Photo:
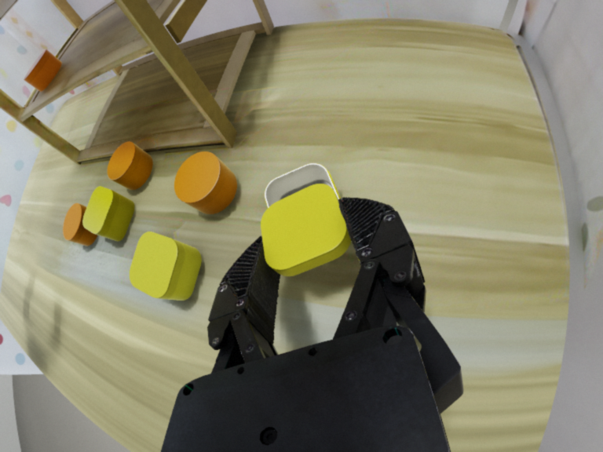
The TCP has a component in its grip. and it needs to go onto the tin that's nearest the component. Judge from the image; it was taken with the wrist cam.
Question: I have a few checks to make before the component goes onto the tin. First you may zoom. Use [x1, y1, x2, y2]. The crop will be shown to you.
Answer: [170, 110, 480, 420]
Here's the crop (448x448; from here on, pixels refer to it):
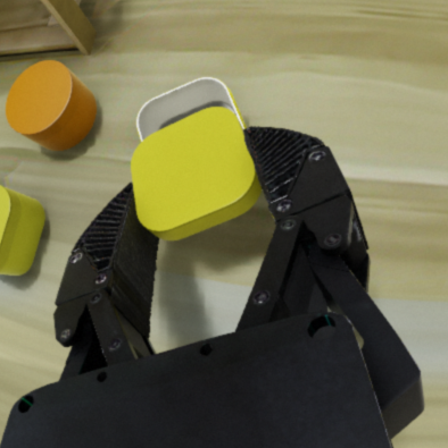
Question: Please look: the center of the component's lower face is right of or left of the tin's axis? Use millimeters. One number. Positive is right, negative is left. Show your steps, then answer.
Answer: Lower end at (197, 176), tin at (189, 129)
Gap along the axis ≈ 15.1 mm
Pushed straight on, it lands at (204, 184)
Its miss has a component of 15.4 px right
Scale that way ≈ 1.94 px/mm
Offset = 15.4 / 1.94 = 7.9 mm
Answer: 7.9
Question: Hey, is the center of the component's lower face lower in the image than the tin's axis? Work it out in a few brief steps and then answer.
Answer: Lower end at (197, 176), tin at (189, 129)
Gap along the axis ≈ 15.1 mm
Pushed straight on, it lands at (204, 184)
Its miss has a component of 57.0 px down in the image
Scale that way ≈ 1.89 px/mm
Offset = 57.0 / 1.89 = 30.2 mm
Answer: yes
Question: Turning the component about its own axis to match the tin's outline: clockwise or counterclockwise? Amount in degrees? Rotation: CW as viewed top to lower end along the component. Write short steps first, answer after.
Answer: Across its lower end, its midline runs from (144, 199) to (253, 152)
Matched to the tin, that would run from (145, 200) to (252, 151)
So it's rolled about 1° clockwise
Answer: counterclockwise, 1°
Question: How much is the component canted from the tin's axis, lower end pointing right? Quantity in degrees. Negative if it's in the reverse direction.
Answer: 10
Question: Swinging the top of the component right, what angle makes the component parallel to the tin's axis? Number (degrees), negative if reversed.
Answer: 10
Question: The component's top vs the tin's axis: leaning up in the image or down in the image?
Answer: up
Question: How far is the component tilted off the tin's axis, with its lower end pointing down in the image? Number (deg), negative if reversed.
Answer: 16
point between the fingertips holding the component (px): (199, 174)
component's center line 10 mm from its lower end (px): (188, 165)
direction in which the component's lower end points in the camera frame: [0.42, 0.51, 0.75]
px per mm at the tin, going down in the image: 1.8
